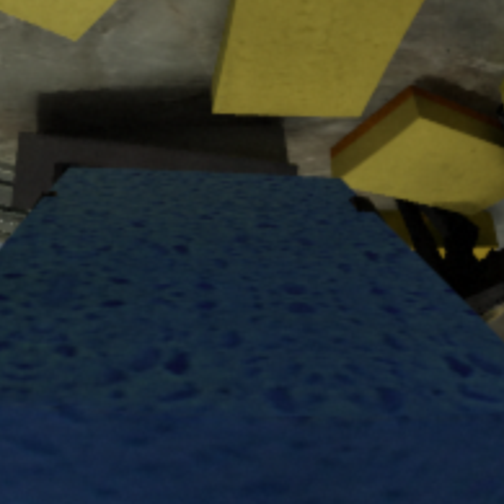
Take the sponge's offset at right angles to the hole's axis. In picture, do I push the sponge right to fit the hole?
No

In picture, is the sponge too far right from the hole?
Yes

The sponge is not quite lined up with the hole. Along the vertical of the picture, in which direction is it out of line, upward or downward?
Upward

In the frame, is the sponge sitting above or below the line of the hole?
Above

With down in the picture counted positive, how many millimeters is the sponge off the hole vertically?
-3 mm

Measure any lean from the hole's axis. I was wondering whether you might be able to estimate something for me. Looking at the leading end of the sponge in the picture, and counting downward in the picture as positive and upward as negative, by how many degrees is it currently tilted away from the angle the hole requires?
-11°

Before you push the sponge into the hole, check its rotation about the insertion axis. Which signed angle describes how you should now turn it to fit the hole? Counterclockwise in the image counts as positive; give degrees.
-5°
